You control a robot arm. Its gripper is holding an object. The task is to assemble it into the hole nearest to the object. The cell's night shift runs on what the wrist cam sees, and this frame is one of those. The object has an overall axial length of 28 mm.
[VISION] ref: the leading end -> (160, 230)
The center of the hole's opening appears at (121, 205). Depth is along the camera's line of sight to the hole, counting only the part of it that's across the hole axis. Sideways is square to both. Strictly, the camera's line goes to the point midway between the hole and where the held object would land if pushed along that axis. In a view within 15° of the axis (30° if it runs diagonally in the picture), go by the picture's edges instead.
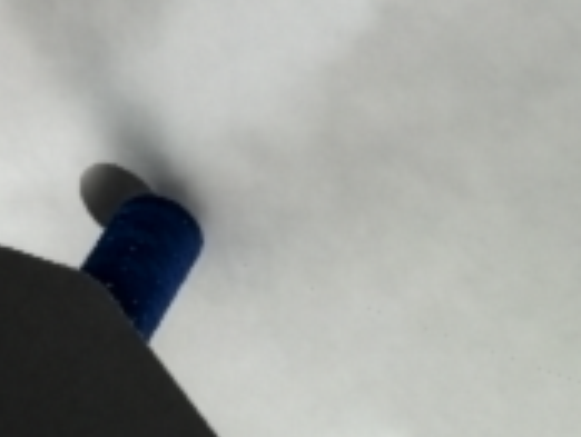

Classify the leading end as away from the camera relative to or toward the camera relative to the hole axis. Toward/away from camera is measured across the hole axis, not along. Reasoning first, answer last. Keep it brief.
Leading end at (160, 230), hole at (121, 205)
Gap along the axis ≈ 1.2 mm
Pushed straight in, it lands at (166, 221)
Its miss has a component of 17.2 px toward the camera
Scale that way ≈ 6.81 px/mm
Offset = 17.2 / 6.81 = 2.5 mm
Answer: Toward
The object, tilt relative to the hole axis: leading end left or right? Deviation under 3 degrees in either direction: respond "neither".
Left
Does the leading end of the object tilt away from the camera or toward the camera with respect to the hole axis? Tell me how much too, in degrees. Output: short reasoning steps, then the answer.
Leading end at (160, 230)
10 mm back along its center line: (117, 298)
If it were straight, that would be at (100, 303)
The difference has a component of 13.1 px toward the camera
At about 6.81 px/mm, that's 13.1 / 6.81 = 1.9 mm
Its rear end leans asin(1.9 / 10) = 11° that way, so its leading end points away from the camera
Answer: Away, 11 degrees
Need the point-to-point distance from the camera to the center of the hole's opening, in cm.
15.5 cm
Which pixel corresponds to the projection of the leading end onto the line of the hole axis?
(114, 213)
